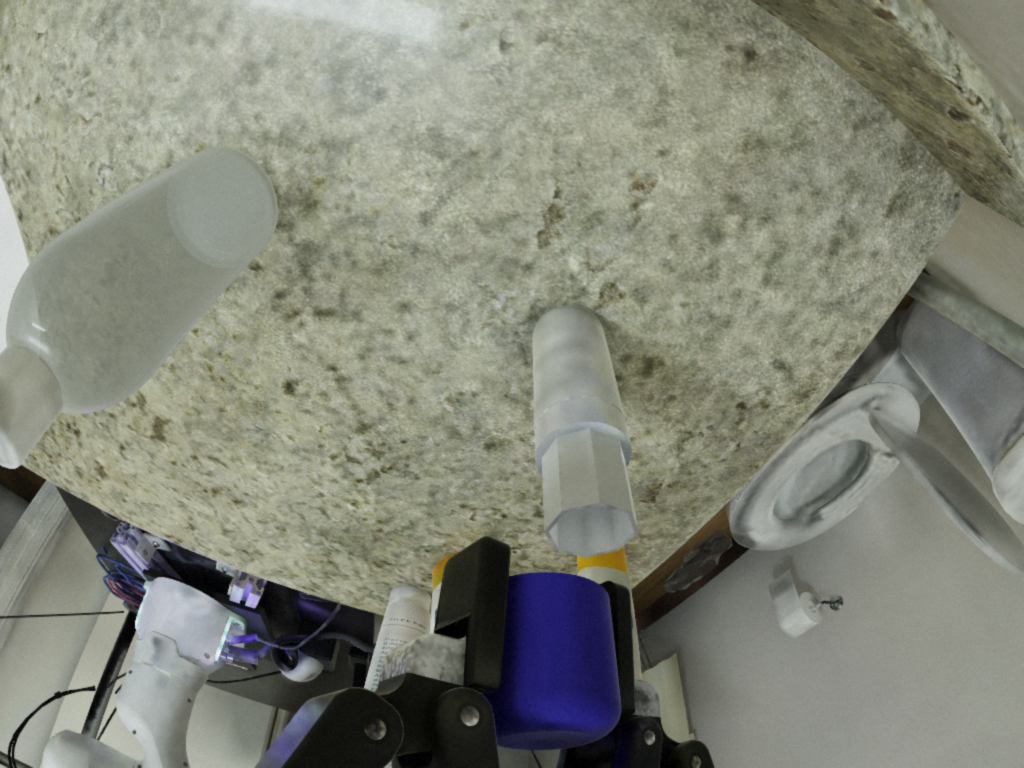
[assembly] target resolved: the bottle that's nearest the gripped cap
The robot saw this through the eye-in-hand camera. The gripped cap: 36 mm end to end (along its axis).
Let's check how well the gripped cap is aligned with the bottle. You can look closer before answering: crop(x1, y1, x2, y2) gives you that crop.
crop(340, 338, 770, 768)
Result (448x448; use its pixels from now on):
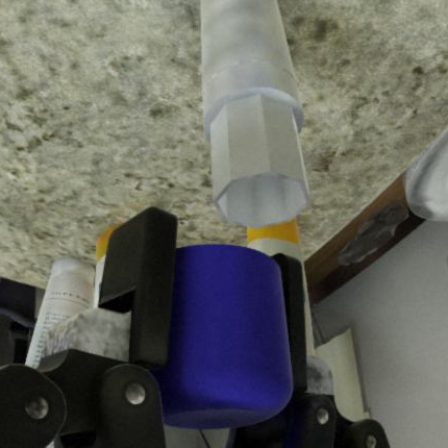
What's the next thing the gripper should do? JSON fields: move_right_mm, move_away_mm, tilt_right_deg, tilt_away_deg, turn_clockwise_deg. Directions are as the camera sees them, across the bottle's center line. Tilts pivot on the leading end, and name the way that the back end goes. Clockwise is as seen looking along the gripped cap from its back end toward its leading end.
{"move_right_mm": 16.0, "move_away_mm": 12.6, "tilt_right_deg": -2, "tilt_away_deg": 1, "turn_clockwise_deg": 0}
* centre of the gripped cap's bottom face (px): (208, 280)
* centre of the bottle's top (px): (262, 202)
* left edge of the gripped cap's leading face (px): (136, 284)
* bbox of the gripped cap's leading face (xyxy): [135, 243, 280, 309]
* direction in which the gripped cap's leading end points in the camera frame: [0.00, -0.60, 0.80]
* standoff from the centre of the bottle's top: 32.1 mm
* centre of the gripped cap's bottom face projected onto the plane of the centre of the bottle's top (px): (207, 181)
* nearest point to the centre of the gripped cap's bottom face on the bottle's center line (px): (271, 297)
